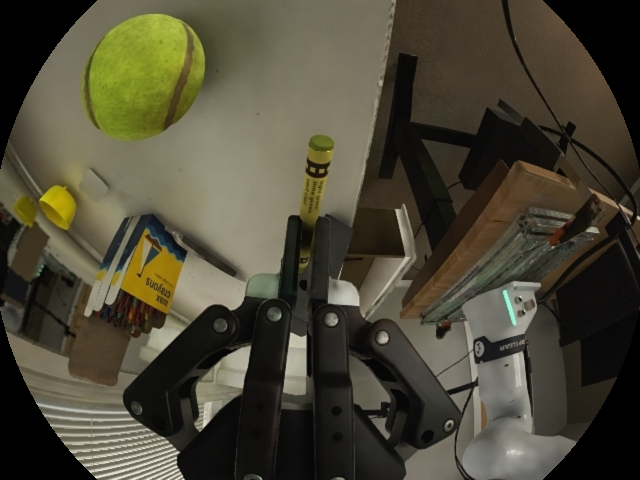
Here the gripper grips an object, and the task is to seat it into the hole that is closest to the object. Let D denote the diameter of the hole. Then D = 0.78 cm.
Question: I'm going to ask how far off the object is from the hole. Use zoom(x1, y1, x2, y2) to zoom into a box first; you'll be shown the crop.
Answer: zoom(240, 230, 340, 330)
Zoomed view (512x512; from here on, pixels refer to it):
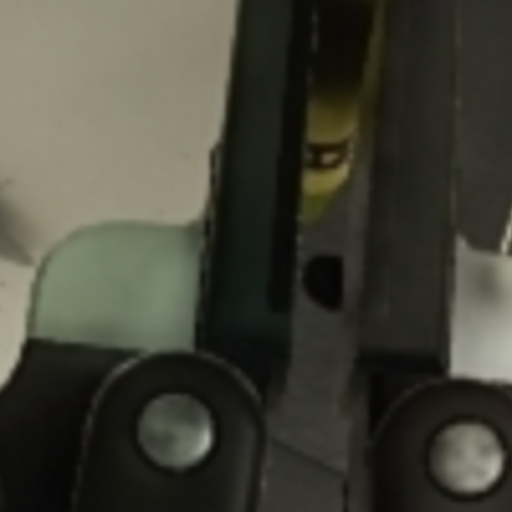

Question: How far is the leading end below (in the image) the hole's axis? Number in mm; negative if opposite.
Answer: -5

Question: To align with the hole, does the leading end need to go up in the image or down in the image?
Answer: Down

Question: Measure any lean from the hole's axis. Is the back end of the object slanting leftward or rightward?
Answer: It slants leftward.

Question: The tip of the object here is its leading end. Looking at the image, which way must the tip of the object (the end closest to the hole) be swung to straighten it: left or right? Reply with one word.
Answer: left

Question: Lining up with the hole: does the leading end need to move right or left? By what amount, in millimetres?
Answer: Right, 7 mm

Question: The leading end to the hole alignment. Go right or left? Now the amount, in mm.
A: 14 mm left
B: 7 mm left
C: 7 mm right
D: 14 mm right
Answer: C
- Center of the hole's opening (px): [331, 282]
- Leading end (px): [306, 213]
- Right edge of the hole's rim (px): [359, 287]
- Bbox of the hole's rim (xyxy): [302, 254, 359, 310]
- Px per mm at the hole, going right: 7.4
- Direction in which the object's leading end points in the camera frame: [-0.14, 0.55, 0.82]
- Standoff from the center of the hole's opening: 8 mm
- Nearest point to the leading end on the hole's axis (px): [355, 259]
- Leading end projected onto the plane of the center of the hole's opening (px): [284, 238]
